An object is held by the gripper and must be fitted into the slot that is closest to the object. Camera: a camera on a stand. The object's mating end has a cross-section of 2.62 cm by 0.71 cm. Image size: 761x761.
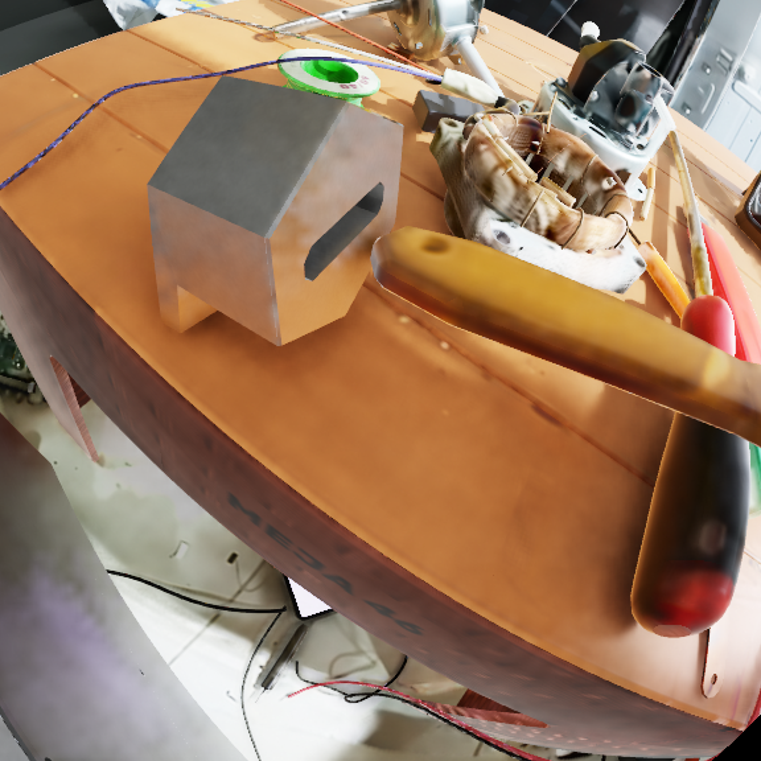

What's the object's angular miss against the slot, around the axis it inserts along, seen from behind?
13 degrees clockwise
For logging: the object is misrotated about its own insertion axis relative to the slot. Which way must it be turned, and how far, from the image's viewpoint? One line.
counterclockwise 13 degrees
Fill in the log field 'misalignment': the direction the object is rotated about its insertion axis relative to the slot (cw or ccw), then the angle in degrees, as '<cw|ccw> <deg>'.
cw 13
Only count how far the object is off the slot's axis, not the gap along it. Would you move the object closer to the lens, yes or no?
Yes
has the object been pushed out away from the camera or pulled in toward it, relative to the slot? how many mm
pushed out away from the camera, 17 mm
